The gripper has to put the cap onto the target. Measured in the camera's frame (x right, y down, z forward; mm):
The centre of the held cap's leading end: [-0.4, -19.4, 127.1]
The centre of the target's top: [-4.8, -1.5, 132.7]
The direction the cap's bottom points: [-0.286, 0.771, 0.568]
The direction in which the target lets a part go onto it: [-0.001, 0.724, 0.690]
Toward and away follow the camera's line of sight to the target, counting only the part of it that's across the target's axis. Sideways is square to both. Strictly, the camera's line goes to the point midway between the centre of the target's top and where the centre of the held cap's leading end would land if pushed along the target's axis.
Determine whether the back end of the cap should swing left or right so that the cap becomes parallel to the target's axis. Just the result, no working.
left

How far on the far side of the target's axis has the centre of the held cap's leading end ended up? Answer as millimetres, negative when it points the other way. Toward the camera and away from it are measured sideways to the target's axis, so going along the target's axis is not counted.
+8.1

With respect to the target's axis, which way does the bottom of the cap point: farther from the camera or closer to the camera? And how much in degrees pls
7° closer

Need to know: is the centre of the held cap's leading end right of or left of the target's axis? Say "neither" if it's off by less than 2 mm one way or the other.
right
